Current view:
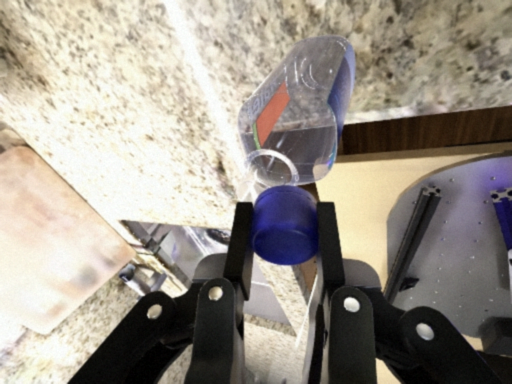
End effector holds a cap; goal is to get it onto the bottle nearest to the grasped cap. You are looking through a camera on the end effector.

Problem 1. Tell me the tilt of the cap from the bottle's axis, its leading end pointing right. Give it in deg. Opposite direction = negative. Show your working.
Leading end at [285, 208]
20 mm back along its center line: [284, 242]
If it were straight, that would be at [272, 242]
The difference has a component of 10.6 px right
At about 2.34 px/mm, that's 10.6 / 2.34 = 4.5 mm
Its back end leans asin(4.5 / 20) = 13° that way, so its leading end points left
Answer: -13

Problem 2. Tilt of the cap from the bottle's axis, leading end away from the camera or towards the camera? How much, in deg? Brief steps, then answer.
Leading end at [285, 208]
20 mm back along its center line: [284, 242]
If it were straight, that would be at [272, 242]
The difference has a component of 3.2 px towards the camera
At about 1.24 px/mm, that's 3.2 / 1.24 = 2.6 mm
Its back end leans asin(2.6 / 20) = 7° that way, so its leading end points away from the camera
Answer: 7 degrees away

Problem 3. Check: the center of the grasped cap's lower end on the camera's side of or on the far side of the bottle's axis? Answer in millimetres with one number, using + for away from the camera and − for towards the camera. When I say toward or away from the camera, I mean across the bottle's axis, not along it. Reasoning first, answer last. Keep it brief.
Leading end at [285, 208], bottle at [258, 197]
Gap along the axis ≈ 4.8 mm
Pushed straight on, it lands at [288, 201]
Its miss has a component of 7.8 px towards the camera
Scale that way ≈ 1.26 px/mm
Offset = 7.8 / 1.26 = 6.2 mm
Answer: -6.2
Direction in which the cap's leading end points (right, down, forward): [0.10, -0.67, 0.73]
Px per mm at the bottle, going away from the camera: 1.2
